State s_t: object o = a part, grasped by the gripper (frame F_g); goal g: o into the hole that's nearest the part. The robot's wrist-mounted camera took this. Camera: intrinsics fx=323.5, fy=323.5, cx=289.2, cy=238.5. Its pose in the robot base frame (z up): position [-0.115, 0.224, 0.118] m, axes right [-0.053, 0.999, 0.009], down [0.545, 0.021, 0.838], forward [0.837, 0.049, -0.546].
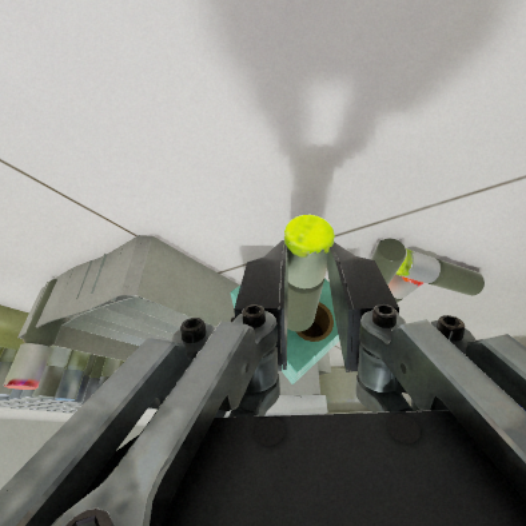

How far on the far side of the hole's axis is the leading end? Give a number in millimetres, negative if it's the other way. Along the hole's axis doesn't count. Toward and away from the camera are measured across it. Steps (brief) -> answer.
Leading end at [297, 316], hole at [312, 320]
Gap along the axis ≈ 10.2 mm
Pushed straight in, it lands at [295, 322]
Its miss has a component of 6.5 px to the near side
Scale that way ≈ 1.6 px/mm
Offset = 6.5 / 1.6 = 4.1 mm
Final answer: -4.1
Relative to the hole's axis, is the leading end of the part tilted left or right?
Right
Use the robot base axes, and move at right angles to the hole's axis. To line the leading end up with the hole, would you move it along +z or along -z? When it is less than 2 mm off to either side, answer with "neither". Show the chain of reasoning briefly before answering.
Move right ≈ 9.5 mm, along [0.00, 0.96, 0.29]
Move to the far side ≈ 4.1 mm, along [0.00, 0.29, -0.96]
z: 9.5 × 0.29 + 4.1 × -0.96 = -1.2 mm
Final answer: neither
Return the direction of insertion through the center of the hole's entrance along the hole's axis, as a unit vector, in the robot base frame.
[1.00, 0.00, 0.00]
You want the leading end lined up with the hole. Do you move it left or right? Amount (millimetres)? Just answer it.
9.5 mm right
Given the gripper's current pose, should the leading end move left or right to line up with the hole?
Right
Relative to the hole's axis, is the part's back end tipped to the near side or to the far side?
Far side
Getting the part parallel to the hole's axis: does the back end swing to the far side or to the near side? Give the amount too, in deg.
4° to the near side
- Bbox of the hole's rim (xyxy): [296, 304, 329, 337]
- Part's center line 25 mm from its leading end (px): [300, 296]
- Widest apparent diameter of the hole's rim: 35 px
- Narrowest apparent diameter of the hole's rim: 32 px
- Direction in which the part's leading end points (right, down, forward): [-0.04, 0.61, 0.79]
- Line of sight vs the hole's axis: 20°
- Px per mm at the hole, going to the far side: 1.6
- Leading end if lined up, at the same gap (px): [314, 314]
